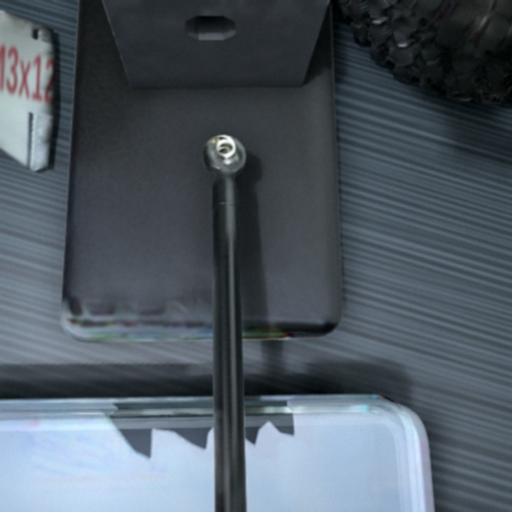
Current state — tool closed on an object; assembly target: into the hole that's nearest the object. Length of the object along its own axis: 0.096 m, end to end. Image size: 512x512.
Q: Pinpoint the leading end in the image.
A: [223, 138]
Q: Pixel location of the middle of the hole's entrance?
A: [210, 28]
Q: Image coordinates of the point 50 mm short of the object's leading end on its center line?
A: [229, 360]
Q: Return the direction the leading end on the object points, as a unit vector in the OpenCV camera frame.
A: [-0.04, -0.93, 0.36]
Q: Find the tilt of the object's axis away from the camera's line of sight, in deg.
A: 56 deg
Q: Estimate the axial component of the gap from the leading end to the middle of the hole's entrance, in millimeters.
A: 22.1 mm
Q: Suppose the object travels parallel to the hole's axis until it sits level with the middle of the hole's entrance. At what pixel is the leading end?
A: [220, 50]
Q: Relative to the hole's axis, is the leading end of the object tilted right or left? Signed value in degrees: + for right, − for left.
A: 0
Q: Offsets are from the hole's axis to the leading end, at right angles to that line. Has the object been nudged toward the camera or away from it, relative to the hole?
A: Away from it
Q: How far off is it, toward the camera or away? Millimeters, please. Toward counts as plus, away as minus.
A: -8.2 mm
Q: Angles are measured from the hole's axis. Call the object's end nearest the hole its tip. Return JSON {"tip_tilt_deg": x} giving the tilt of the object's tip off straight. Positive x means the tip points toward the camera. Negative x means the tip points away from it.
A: {"tip_tilt_deg": -11}
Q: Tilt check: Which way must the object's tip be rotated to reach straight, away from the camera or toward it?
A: The tip must be rotated 11° toward the camera.
